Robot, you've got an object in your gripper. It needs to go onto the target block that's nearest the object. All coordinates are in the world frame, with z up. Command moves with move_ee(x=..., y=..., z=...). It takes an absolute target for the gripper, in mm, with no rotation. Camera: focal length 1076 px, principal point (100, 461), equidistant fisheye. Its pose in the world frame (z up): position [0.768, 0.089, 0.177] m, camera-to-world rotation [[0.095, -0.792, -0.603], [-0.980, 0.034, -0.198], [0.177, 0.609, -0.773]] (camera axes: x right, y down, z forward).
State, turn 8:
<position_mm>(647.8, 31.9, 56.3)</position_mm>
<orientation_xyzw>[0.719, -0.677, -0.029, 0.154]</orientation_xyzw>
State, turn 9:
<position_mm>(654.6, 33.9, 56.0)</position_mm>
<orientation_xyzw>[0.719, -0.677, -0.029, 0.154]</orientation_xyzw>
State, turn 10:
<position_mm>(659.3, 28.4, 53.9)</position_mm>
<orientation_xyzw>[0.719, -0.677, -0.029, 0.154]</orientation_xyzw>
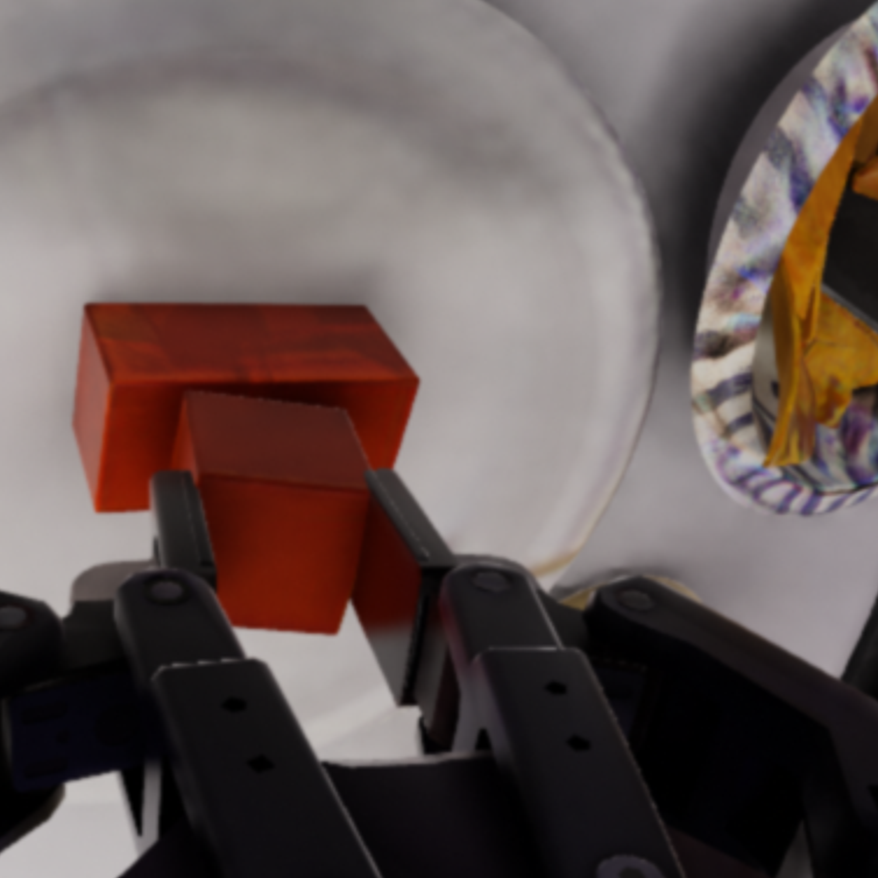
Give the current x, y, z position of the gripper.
(659.3, 28.4, 53.9)

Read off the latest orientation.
[0.719, -0.677, -0.029, 0.154]

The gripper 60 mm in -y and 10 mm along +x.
move_ee(x=669.3, y=-31.6, z=53.9)
